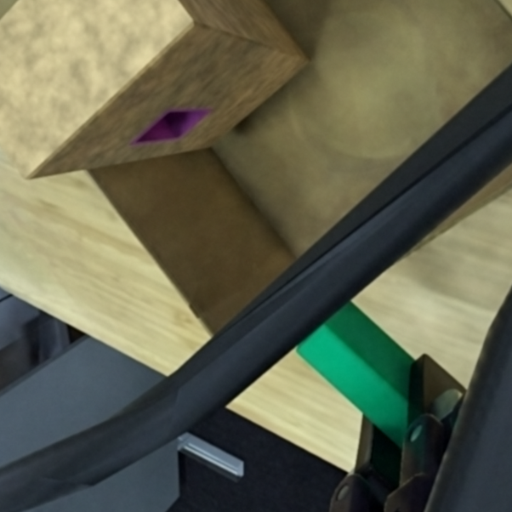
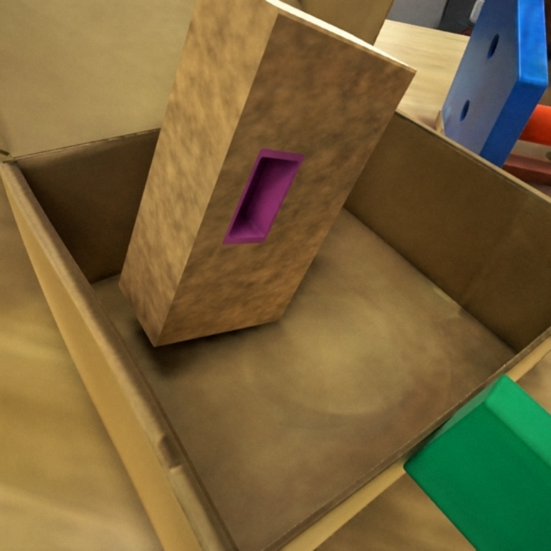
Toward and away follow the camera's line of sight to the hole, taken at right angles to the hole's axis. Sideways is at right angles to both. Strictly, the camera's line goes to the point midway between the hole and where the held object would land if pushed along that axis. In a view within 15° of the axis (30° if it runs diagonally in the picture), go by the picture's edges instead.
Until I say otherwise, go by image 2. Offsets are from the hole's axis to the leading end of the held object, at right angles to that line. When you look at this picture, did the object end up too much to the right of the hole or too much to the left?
left
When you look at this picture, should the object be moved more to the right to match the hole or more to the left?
right
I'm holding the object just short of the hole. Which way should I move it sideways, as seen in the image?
Right.
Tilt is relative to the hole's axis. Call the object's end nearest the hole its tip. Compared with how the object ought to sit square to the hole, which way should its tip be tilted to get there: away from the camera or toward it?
Away from the camera
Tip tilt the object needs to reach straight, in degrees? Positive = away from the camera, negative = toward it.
+10.4°
